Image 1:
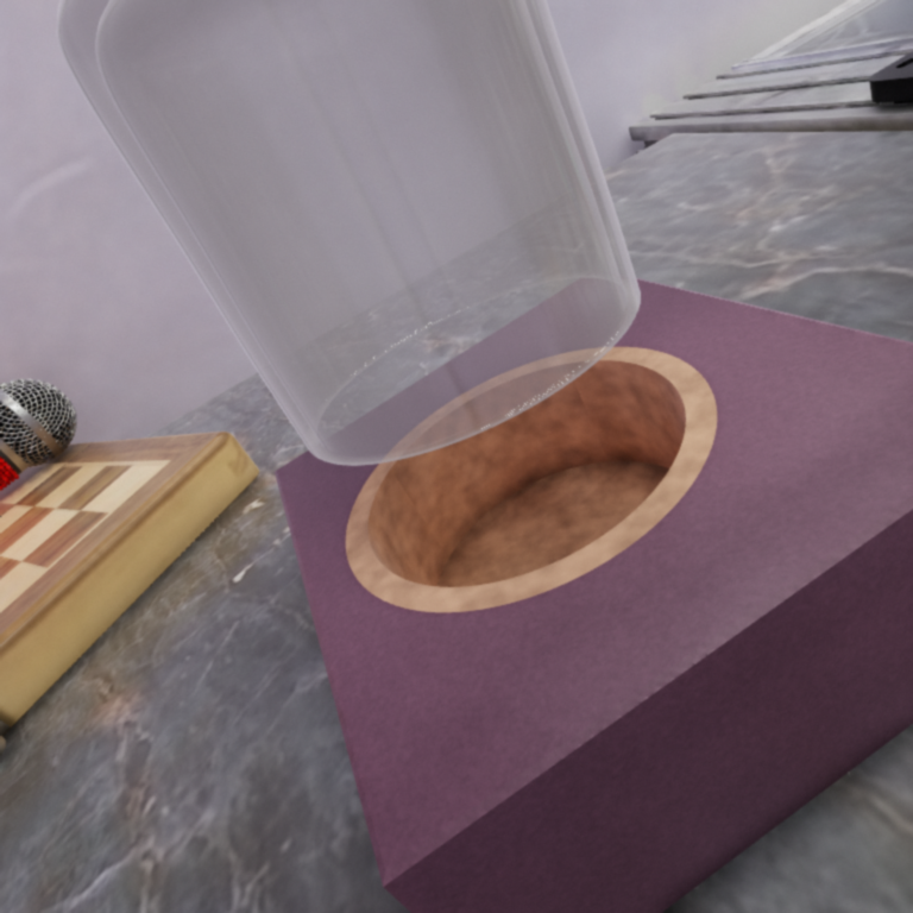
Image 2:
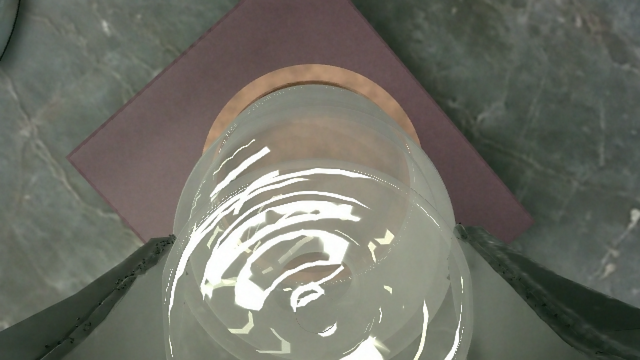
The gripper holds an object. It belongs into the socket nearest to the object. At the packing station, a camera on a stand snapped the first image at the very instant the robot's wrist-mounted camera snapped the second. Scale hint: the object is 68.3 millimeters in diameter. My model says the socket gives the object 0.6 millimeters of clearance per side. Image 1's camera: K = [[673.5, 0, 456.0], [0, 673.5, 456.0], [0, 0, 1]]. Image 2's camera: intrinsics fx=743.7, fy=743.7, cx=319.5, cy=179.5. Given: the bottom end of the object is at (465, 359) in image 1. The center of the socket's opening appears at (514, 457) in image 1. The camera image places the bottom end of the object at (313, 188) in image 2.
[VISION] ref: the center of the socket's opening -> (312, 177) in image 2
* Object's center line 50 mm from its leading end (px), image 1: (336, 87)
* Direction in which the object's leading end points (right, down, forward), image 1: [0.41, 0.80, 0.43]
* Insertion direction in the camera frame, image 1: [0.44, 0.76, 0.49]
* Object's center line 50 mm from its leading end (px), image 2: (314, 227)
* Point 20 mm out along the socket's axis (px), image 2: (313, 184)
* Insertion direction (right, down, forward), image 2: [-0.01, -0.12, 0.99]
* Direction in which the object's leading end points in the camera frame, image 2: [-0.01, -0.19, 0.98]
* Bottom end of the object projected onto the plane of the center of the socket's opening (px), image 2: (313, 179)
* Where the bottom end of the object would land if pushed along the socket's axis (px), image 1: (515, 455)
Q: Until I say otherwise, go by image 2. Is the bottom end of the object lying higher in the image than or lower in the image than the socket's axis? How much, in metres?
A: Lower, 0.0008 m
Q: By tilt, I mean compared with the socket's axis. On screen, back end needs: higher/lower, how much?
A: Higher, 4°
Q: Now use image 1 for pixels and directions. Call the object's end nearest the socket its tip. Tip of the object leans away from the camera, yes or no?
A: No
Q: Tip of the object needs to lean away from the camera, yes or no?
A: Yes
